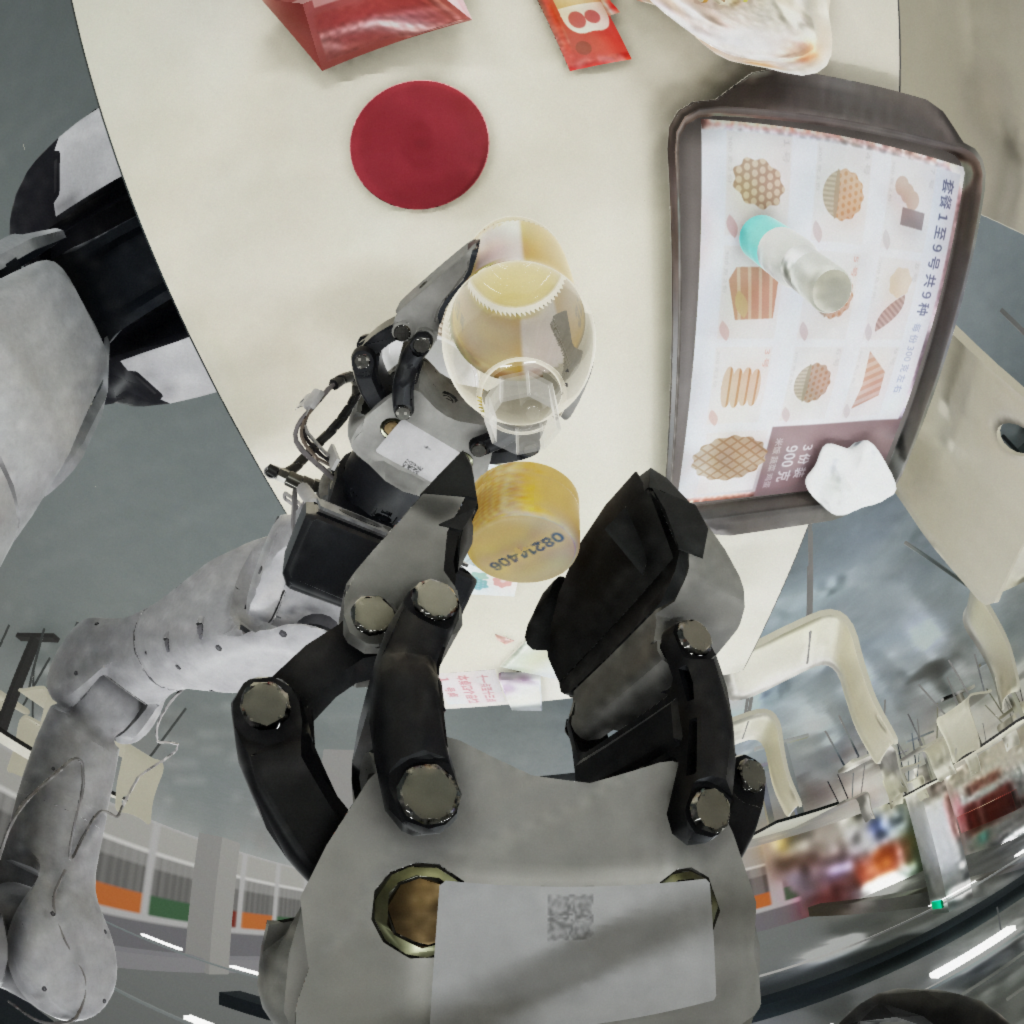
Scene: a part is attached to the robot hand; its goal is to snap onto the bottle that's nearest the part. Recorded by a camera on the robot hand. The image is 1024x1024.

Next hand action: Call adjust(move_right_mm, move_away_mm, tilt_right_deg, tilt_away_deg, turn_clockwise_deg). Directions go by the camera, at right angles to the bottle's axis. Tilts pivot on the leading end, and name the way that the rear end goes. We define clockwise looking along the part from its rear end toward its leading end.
adjust(0.8, -2.7, 4, -1, 0)
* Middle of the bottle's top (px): [522, 425]
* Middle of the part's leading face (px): [524, 501]
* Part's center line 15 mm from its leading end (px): [522, 544]
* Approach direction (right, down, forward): [-0.02, -0.72, 0.70]
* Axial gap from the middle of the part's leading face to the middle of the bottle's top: 30.5 mm
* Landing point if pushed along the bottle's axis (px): [520, 432]
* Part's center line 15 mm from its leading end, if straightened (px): [526, 544]
